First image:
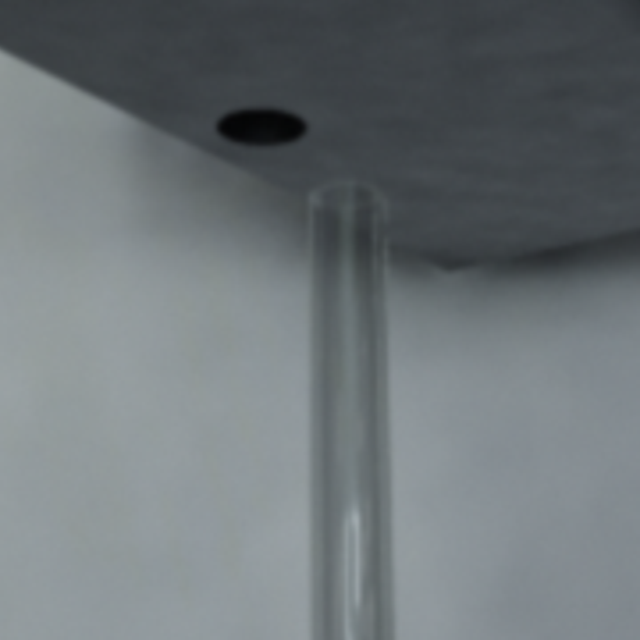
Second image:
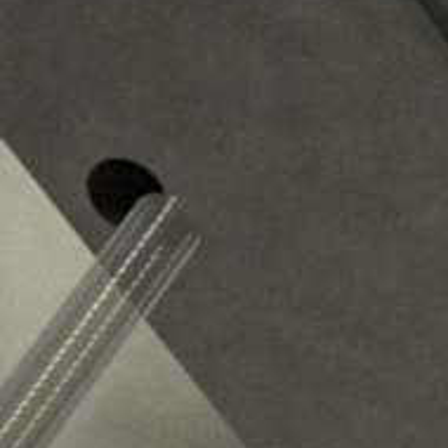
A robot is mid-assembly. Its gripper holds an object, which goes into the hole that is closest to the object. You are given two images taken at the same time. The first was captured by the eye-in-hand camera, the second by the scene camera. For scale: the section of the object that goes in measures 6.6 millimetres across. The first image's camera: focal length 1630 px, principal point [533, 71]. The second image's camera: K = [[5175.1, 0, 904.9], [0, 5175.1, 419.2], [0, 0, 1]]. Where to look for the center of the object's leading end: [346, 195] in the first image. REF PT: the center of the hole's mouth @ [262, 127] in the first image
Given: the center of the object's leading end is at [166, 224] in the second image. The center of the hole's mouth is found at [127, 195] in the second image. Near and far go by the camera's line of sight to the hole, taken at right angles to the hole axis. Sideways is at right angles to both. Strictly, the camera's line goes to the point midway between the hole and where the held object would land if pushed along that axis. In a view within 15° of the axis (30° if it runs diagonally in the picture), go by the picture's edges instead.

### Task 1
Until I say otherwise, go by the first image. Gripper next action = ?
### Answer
Move the object 7.6 mm left and 3.1 mm to the far side. Then guide it straight in.
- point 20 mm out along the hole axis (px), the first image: [256, 340]
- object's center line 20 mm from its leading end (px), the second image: [79, 343]
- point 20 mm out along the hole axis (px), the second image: [37, 309]
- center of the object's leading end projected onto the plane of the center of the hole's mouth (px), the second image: [200, 180]
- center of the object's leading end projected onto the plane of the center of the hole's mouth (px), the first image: [346, 114]

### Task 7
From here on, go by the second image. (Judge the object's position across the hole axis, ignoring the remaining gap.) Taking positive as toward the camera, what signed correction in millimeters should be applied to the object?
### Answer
-6.9 mm
